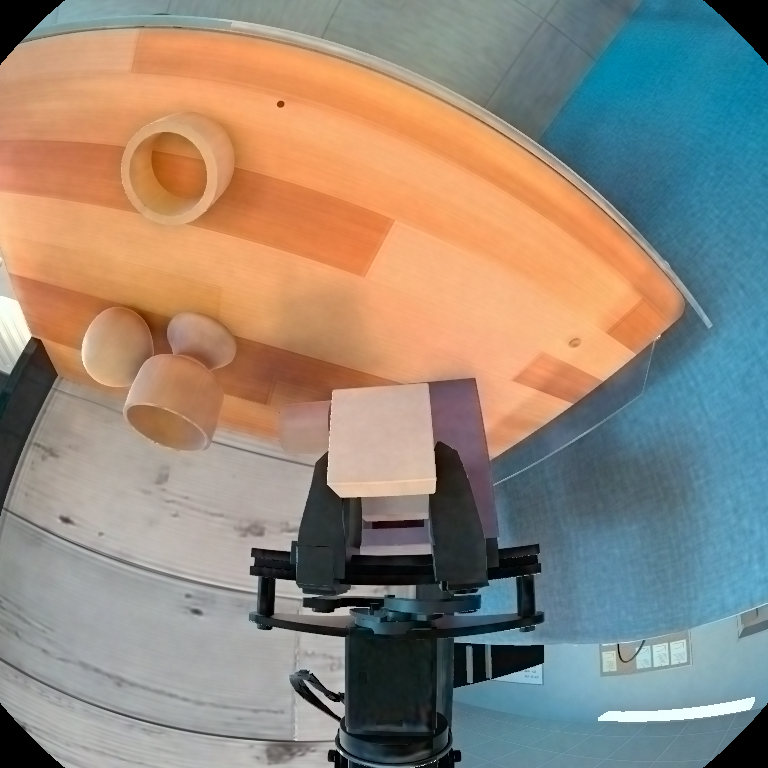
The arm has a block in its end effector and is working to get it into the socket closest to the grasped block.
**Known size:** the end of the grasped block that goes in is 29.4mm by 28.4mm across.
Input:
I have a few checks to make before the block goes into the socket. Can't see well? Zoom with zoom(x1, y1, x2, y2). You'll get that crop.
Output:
zoom(280, 330, 480, 530)
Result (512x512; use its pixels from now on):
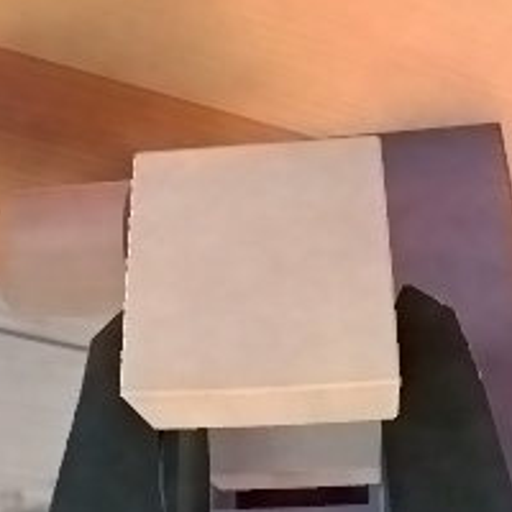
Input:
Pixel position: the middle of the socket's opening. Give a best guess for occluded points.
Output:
(289, 431)
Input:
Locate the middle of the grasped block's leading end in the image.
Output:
(302, 403)
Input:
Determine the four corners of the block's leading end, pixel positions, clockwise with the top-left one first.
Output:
(220, 327), (381, 317), (392, 483), (219, 491)
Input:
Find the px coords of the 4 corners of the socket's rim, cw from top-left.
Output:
(216, 363), (363, 354), (369, 504), (211, 509)
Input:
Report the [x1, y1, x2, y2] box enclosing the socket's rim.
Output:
[211, 354, 369, 509]
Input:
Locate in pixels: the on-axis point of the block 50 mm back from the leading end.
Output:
(267, 298)
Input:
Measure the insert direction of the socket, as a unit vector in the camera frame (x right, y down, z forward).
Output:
[0.15, 0.60, 0.79]
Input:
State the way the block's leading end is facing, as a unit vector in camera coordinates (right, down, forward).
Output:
[0.12, 0.52, 0.84]
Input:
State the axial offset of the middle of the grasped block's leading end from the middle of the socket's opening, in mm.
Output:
19 mm
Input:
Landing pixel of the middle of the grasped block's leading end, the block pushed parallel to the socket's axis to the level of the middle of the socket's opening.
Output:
(314, 437)
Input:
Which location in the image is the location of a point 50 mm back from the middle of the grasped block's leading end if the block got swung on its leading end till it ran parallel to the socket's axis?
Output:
(253, 261)
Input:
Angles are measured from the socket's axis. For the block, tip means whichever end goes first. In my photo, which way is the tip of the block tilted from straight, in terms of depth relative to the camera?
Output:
Away from the camera
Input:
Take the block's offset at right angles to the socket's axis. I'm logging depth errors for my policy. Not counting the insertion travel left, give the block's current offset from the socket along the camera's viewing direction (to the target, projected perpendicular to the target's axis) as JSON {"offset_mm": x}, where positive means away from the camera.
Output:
{"offset_mm": -3}
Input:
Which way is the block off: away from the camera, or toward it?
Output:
toward
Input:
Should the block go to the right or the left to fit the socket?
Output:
It should go to the left.
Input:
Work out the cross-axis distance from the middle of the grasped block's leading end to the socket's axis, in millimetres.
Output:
5 mm
